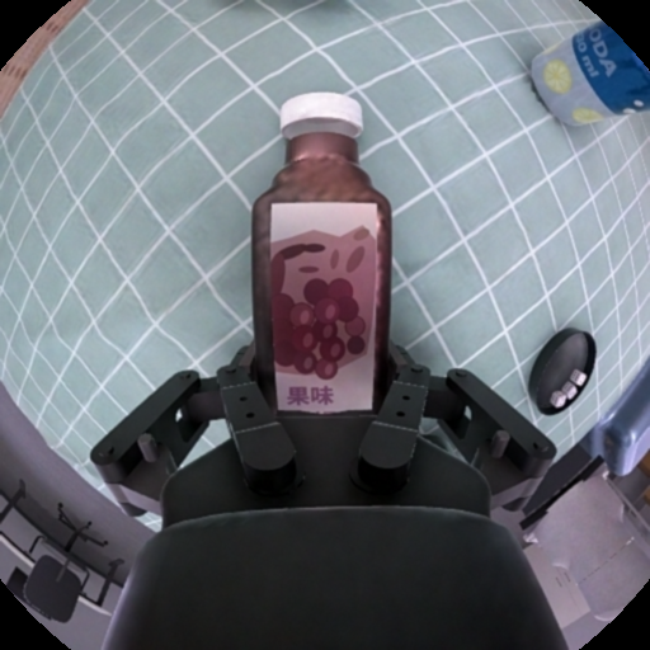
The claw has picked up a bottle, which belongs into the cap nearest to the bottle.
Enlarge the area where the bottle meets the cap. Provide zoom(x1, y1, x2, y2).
zoom(70, 50, 430, 410)
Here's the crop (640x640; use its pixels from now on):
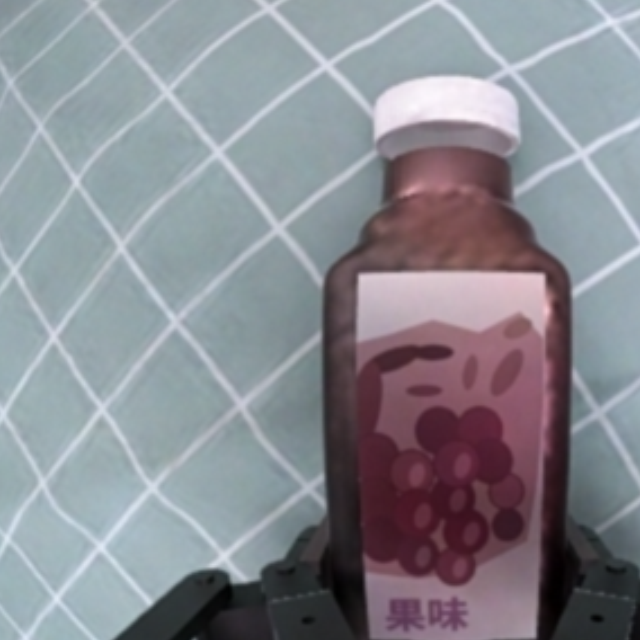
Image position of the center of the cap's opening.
[446, 145]
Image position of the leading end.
[447, 174]
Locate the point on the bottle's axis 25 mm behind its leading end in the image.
[447, 256]
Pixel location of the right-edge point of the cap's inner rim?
[512, 146]
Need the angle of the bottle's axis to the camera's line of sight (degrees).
64
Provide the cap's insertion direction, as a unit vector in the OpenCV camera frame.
[-0.01, -0.94, -0.33]
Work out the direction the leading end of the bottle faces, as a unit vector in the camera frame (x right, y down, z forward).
[-0.01, -0.98, -0.18]
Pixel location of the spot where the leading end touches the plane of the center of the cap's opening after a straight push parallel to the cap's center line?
[447, 143]
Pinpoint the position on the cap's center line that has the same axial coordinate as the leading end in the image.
[447, 176]
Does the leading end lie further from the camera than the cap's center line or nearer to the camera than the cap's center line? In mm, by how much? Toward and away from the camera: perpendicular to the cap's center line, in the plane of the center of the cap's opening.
1.9 mm nearer
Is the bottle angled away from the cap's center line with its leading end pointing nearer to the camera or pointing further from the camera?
further
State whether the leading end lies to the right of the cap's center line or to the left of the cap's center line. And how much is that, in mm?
0.0 mm
